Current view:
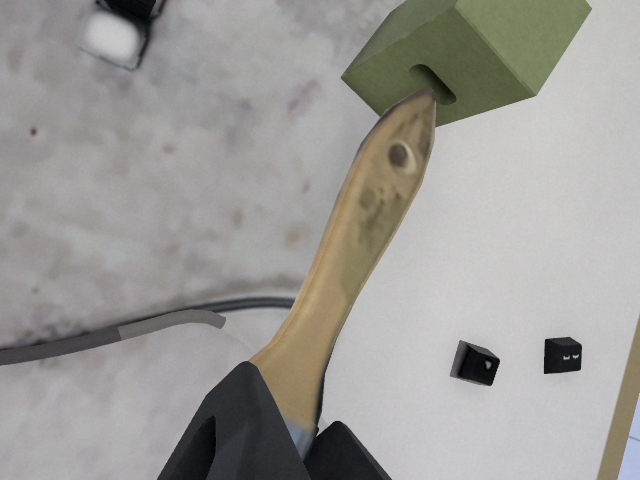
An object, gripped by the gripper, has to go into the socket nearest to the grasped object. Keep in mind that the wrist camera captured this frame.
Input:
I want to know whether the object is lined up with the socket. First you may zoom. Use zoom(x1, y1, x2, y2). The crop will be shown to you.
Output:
zoom(290, 40, 490, 240)
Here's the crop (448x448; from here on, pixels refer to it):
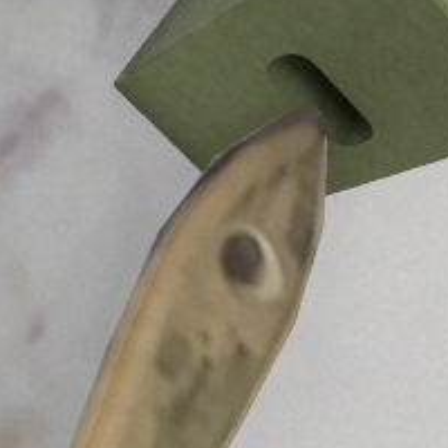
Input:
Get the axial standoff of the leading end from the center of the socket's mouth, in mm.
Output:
3.1 mm
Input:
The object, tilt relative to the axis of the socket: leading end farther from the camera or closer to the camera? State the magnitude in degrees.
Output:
farther, 15°
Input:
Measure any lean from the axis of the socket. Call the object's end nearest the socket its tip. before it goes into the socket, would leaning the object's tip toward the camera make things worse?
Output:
no
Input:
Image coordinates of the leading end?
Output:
[308, 114]
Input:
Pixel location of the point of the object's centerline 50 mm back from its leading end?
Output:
[189, 367]
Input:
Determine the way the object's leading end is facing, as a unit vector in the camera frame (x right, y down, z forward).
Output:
[0.40, -0.78, 0.47]
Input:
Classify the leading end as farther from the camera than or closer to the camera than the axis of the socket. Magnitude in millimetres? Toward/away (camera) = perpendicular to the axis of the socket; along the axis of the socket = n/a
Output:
closer, 0.5 mm
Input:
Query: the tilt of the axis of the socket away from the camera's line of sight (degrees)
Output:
57°
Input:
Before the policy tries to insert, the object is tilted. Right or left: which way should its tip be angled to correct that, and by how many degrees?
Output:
Right, 7 degrees
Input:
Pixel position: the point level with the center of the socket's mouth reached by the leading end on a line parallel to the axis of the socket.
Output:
[319, 99]
